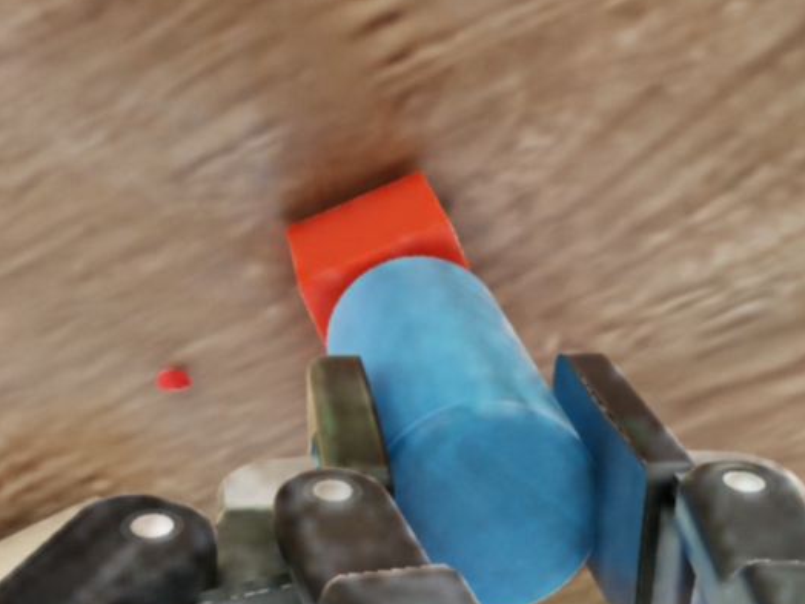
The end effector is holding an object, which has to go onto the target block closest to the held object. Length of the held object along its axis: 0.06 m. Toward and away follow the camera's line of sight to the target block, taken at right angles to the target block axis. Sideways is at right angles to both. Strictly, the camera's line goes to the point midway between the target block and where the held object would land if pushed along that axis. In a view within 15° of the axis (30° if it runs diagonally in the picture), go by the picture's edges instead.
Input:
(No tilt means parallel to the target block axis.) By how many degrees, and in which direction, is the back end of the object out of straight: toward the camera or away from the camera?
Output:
5°, toward the camera
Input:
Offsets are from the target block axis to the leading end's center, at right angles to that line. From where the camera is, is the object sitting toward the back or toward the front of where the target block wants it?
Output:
front
